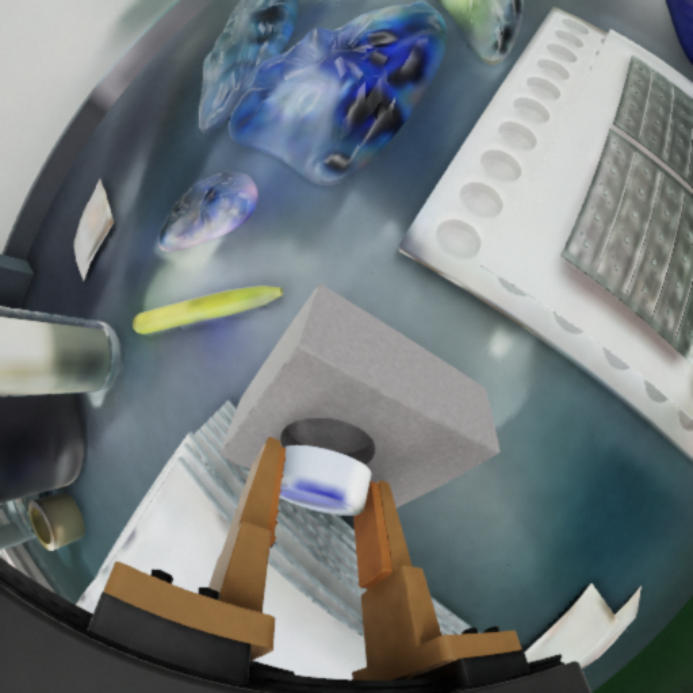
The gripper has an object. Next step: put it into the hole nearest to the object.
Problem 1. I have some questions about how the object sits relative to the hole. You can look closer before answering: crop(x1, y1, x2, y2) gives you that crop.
crop(250, 360, 450, 560)
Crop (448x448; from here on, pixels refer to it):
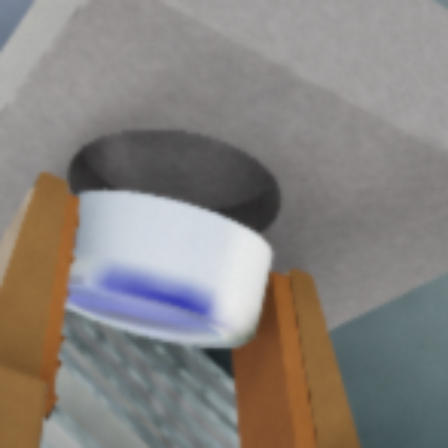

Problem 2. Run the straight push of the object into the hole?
Not yet. Tilt the object's tail end 5° to the right and 13° nearer to the camera, pivoting on its leading end. Then push it straight in.
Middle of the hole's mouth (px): [173, 195]
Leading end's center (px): [168, 235]
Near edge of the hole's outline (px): [183, 131]
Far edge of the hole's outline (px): [165, 246]
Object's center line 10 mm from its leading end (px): [151, 297]
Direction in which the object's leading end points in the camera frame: [0.22, -0.77, 0.60]
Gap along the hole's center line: 6.9 mm
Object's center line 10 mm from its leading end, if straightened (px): [158, 294]
